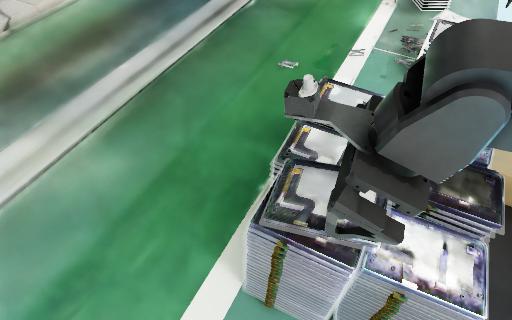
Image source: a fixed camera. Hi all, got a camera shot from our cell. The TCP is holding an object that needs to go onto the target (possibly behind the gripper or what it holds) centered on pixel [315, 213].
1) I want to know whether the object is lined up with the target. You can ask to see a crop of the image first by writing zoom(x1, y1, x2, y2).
zoom(220, 80, 460, 320)
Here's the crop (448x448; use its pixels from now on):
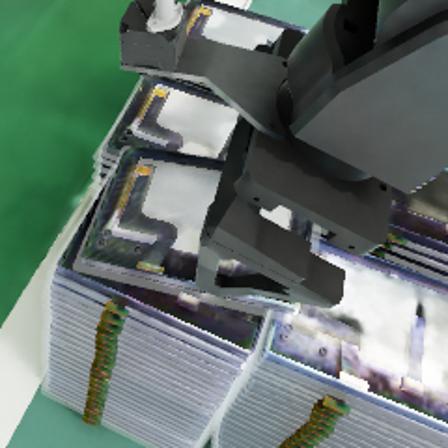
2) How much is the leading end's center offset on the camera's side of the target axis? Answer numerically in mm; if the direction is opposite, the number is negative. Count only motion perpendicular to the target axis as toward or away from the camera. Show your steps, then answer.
Leading end at (202, 224), target at (177, 248)
Gap along the axis ≈ 17.7 mm
Pushed straight on, it lands at (197, 241)
Its miss has a component of 12.6 px further from the camera
Scale that way ≈ 1.34 px/mm
Offset = 12.6 / 1.34 = 9.4 mm
Answer: -9.4
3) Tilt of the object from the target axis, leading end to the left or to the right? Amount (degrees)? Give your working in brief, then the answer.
Leading end at (202, 224)
20 mm back along its center line: (201, 203)
If it were straight, that would be at (208, 203)
The difference has a component of 6.3 px to the left
At about 1.79 px/mm, that's 6.3 / 1.79 = 3.5 mm
Its back end leans asin(3.5 / 20) = 10° that way, so its leading end points to the right
Answer: 10 deg right
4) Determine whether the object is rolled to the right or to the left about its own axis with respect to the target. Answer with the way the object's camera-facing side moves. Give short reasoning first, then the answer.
Across its leading end, its midline runs from (98, 203) to (318, 247)
Matched to the target, that would run from (103, 195) to (316, 257)
So it's rolled about 6° to the right
Answer: Right
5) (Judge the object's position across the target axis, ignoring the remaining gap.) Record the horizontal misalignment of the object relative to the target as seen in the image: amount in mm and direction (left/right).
10.0 mm right
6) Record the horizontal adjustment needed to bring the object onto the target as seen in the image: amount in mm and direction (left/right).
10.0 mm left
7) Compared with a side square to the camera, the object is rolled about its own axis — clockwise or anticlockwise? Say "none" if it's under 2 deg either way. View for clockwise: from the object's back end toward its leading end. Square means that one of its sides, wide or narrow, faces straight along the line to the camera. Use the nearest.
Clockwise
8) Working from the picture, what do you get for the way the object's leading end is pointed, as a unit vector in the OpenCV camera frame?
[0.16, 0.67, 0.72]
